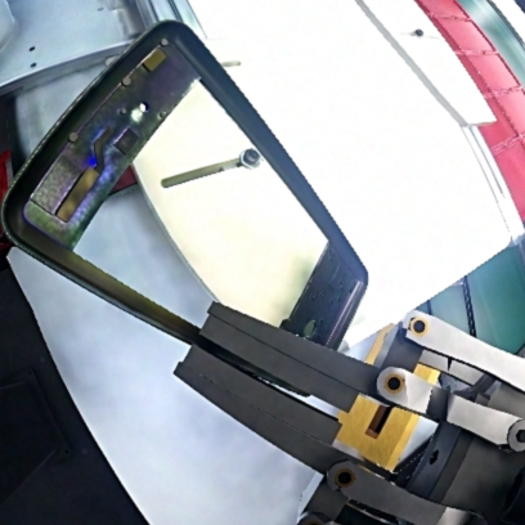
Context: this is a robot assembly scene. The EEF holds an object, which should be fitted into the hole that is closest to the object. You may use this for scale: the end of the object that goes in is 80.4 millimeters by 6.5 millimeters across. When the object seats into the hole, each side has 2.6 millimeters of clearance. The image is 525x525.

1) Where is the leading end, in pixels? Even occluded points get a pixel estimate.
[339, 335]

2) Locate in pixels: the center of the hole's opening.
[394, 389]

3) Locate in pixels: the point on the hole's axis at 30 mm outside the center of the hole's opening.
[385, 379]

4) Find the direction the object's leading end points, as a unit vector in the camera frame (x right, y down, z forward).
[0.49, 0.46, 0.74]

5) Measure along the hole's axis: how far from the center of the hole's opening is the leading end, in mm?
Can't tell exactly from this far: roughly 122 to 155 mm. A closer look would settle it.

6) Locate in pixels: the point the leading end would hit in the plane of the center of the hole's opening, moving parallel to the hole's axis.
[396, 393]

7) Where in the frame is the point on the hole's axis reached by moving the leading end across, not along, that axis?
[337, 329]

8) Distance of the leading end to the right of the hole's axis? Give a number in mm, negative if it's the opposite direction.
1.4

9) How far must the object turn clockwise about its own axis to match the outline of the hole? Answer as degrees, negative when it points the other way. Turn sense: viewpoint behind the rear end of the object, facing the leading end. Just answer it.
-1

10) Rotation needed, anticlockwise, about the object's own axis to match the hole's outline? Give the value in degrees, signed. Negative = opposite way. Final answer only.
1

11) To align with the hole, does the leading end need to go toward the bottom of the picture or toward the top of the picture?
Up

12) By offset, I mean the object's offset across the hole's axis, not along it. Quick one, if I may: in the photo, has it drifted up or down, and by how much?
Down, 4.9 mm

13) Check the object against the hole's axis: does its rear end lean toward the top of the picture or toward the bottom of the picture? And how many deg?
4° down

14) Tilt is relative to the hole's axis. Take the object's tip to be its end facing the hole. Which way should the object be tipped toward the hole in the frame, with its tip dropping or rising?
dropping
